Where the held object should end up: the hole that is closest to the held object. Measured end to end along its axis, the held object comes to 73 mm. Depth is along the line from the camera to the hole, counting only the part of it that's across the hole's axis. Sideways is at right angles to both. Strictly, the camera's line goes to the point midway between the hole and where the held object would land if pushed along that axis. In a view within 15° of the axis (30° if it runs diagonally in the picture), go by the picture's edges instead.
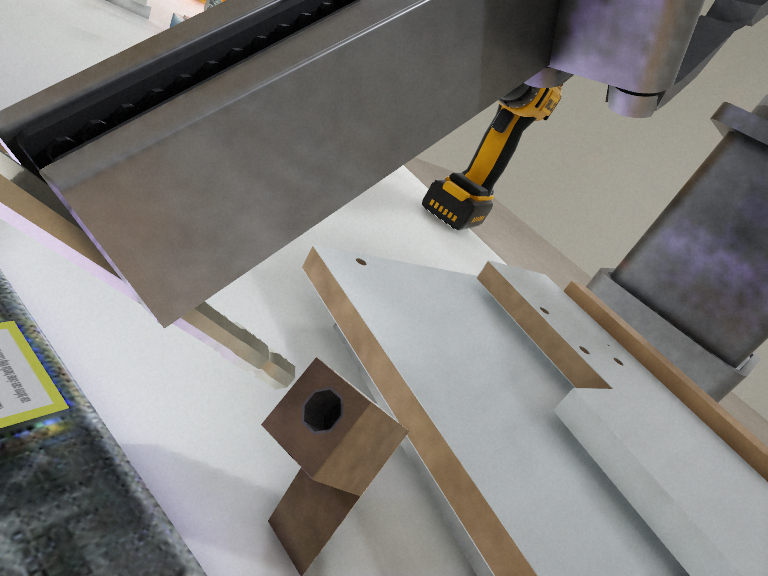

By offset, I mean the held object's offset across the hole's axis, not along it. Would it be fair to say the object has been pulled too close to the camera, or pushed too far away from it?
pushed

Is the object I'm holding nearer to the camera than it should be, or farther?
It's farther than it should be.

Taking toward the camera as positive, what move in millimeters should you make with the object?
1.5 mm

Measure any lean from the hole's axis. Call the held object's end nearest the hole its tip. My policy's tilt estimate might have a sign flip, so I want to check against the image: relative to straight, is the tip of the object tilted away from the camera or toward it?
The tip is tilted away from the camera.

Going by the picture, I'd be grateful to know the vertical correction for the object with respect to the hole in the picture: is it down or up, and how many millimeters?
Down, 1.8 mm
